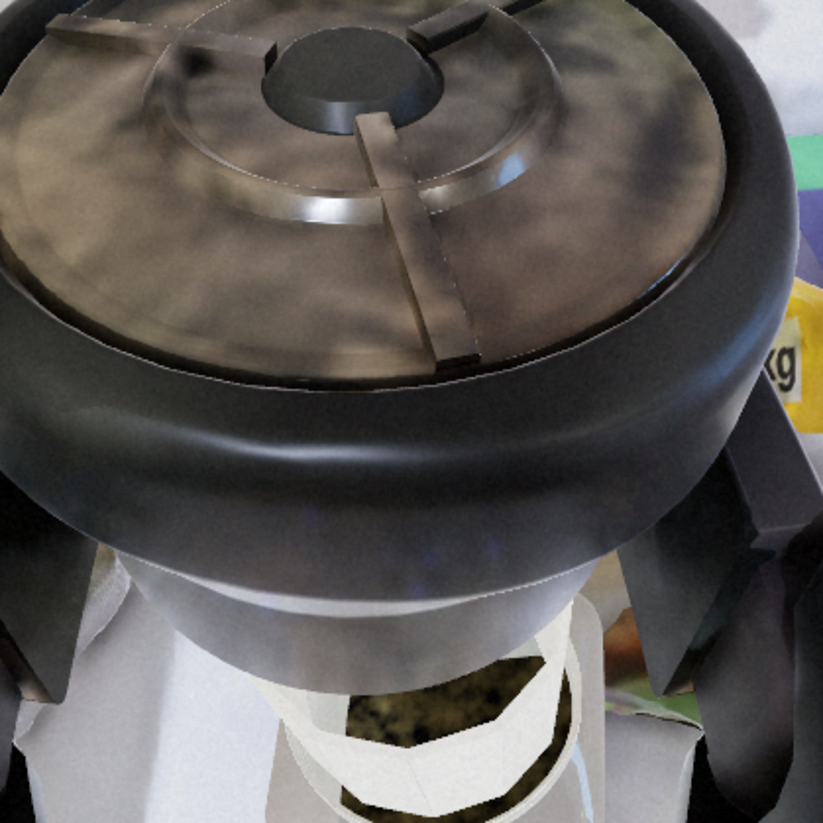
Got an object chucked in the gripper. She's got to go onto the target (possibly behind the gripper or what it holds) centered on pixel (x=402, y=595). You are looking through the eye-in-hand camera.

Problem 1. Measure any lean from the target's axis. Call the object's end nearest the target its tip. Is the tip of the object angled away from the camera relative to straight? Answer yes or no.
yes
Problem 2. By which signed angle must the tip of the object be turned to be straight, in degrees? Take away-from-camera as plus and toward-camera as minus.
-7°
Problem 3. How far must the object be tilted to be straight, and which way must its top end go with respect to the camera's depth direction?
7 degrees, top end away from the camera
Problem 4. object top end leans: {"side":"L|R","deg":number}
{"side":"R","deg":7}
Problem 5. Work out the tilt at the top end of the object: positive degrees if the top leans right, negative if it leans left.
+7°
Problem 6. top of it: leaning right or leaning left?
right
